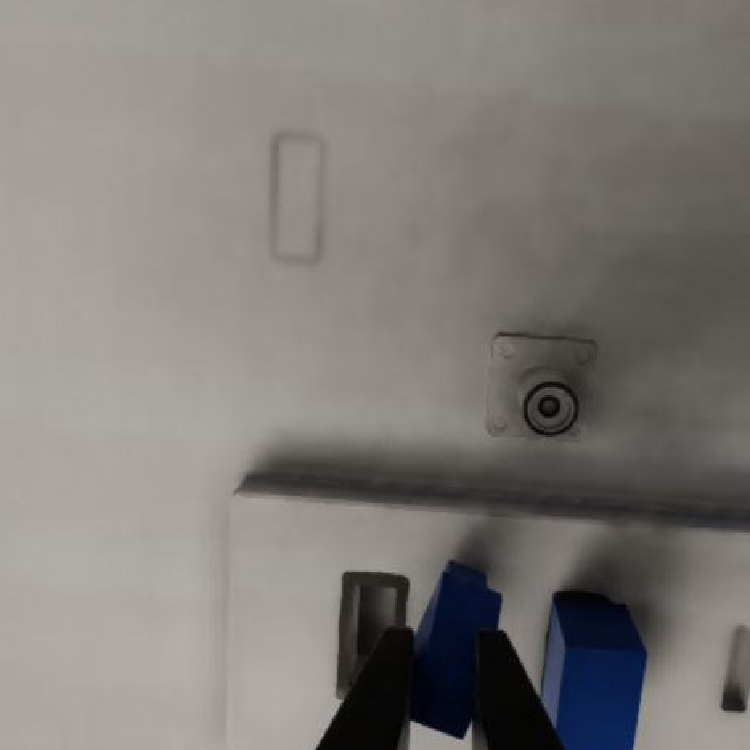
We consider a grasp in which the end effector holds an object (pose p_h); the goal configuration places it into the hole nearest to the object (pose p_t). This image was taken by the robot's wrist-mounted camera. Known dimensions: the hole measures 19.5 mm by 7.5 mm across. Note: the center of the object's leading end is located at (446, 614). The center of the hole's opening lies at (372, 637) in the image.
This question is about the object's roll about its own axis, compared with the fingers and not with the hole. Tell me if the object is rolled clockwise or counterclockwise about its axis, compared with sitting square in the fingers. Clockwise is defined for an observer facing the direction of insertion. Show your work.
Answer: Across its leading end, its midline runs from (428, 607) to (465, 621)
Square in the fingers, that would run from (426, 613) to (466, 615)
So it's rolled about 20° clockwise
Answer: clockwise
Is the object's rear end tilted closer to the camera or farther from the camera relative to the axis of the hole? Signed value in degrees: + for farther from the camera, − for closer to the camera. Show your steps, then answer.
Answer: If it were straight, the object would be seen about 28° from end-on
It's seen about 25° from end-on
Its rear end leans 28 - 25 = 3° closer to the camera, so its leading end points farther from the camera
Answer: -3
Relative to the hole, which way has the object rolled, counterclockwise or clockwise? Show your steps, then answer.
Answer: Across its leading end, its midline runs from (428, 607) to (465, 621)
Matched to the hole, that would run from (426, 612) to (466, 615)
So it's rolled about 18° clockwise
Answer: clockwise
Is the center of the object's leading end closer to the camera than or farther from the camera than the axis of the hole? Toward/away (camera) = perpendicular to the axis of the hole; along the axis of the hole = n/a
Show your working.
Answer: Leading end at (446, 614), hole at (372, 637)
Gap along the axis ≈ 3.2 mm
Pushed straight in, it lands at (447, 605)
Its miss has a component of 42.1 px closer to the camera
Scale that way ≈ 5.3 px/mm
Offset = 42.1 / 5.3 = 7.9 mm
Answer: closer
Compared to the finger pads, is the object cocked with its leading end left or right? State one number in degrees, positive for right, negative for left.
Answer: 0
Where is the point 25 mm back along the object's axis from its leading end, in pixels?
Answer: (444, 695)
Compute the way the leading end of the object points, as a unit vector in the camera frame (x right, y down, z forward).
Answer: [0.00, -0.17, 0.99]
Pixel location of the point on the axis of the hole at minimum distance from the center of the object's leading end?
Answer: (369, 647)
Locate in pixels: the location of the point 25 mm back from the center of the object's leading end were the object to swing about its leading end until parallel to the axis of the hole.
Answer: (442, 702)
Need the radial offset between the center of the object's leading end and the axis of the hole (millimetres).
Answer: 14.4 mm
